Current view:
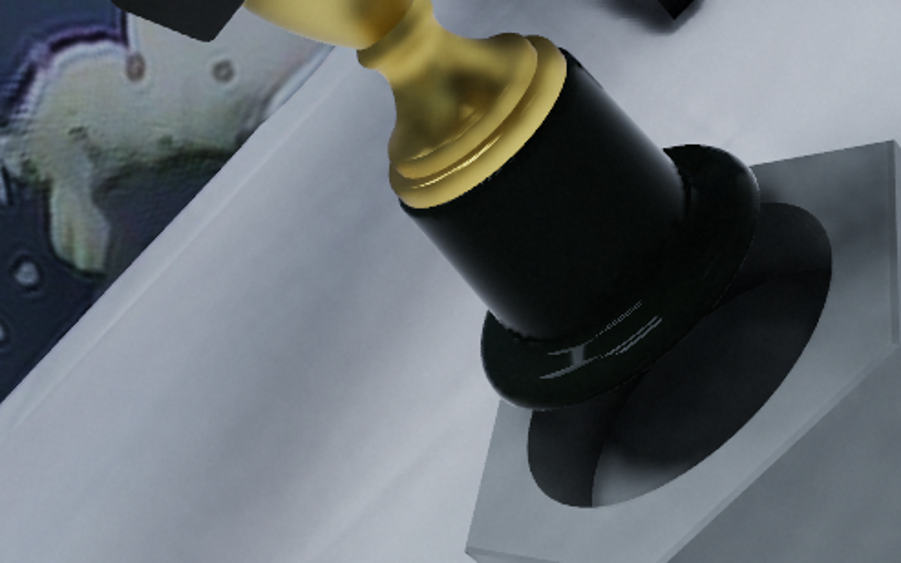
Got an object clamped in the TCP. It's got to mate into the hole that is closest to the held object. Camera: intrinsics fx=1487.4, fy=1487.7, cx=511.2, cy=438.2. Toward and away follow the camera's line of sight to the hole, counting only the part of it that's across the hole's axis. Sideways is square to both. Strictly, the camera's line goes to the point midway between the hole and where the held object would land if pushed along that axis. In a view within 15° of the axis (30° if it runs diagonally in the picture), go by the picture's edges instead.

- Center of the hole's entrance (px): (670, 349)
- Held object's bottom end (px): (617, 278)
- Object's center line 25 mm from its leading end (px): (510, 159)
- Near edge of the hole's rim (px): (744, 425)
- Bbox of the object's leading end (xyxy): [487, 153, 760, 411]
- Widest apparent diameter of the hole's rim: 385 px
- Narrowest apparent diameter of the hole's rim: 191 px
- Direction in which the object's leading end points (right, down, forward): [0.62, 0.59, 0.52]
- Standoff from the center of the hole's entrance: 0.7 cm
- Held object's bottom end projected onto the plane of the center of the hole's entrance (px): (647, 308)
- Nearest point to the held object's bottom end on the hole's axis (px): (638, 318)
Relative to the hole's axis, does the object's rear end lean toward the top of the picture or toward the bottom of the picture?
Up
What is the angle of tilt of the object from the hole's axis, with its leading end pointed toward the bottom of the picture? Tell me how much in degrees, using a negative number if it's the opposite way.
2.6
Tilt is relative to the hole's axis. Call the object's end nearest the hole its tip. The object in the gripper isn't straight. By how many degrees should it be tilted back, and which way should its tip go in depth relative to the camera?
3.2°, tip toward the camera
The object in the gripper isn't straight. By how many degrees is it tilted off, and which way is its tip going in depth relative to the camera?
3.2°, tip away from the camera
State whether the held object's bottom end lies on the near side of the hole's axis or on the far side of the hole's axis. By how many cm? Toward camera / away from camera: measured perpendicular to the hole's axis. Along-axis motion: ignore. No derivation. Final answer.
1.4 cm to the far side
